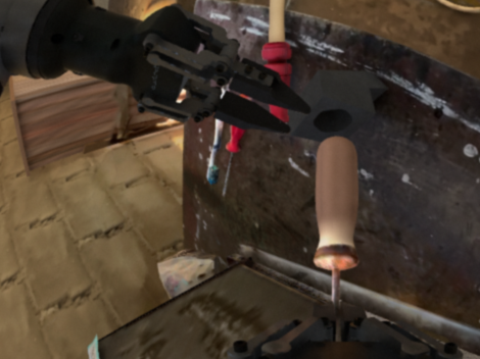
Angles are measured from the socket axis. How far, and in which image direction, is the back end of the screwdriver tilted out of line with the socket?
7° to the left
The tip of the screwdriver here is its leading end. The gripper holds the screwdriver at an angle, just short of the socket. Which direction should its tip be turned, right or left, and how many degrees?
Left, 7 degrees
